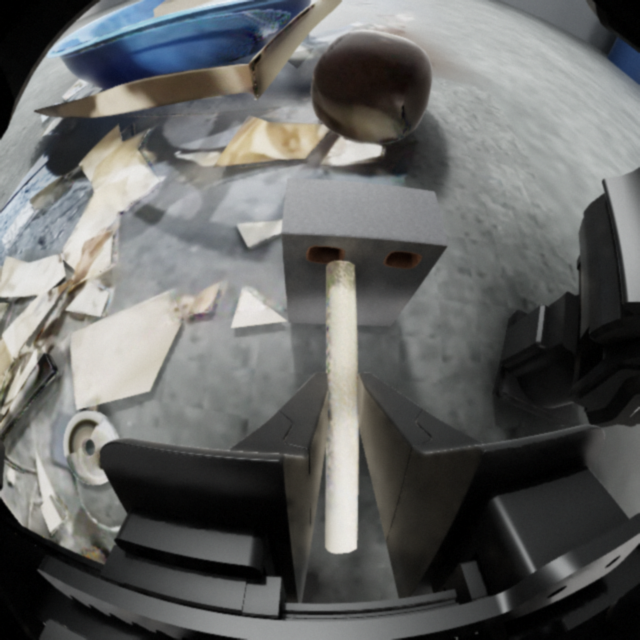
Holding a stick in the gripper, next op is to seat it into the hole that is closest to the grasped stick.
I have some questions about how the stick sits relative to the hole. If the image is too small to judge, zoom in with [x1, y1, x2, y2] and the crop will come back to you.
[270, 180, 450, 360]
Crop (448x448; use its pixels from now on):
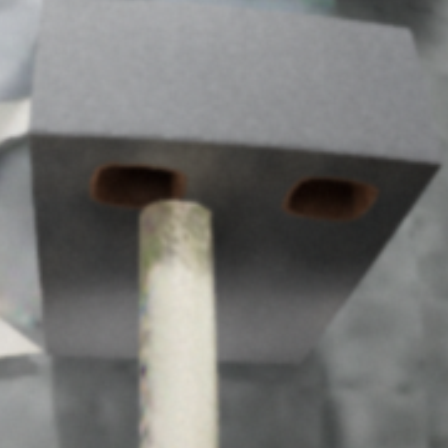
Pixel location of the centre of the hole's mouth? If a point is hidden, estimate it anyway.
(138, 187)
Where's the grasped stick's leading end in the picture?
(174, 210)
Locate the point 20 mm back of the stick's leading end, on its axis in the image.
(176, 328)
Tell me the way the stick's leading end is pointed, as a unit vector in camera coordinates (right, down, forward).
[0.00, -0.96, 0.28]
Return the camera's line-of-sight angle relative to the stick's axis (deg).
63.8
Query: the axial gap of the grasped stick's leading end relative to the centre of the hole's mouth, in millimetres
3.2
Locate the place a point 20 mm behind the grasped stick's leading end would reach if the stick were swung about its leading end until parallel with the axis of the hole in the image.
(176, 324)
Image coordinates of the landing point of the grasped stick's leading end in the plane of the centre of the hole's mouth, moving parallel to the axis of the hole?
(174, 193)
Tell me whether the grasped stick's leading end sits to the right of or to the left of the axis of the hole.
Right
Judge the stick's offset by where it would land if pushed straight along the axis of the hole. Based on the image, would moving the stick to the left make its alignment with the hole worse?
No
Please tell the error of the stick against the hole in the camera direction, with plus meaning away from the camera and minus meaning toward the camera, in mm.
+1.8 mm
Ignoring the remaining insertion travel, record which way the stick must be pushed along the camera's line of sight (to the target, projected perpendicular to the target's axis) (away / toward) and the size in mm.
Toward, 1.8 mm
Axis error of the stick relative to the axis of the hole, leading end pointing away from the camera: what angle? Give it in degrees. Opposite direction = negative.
-5.9
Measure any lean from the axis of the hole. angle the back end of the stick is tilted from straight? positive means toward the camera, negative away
-5.9°
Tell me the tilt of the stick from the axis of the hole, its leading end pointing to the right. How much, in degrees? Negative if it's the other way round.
-0.4
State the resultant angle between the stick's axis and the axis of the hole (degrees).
5.9
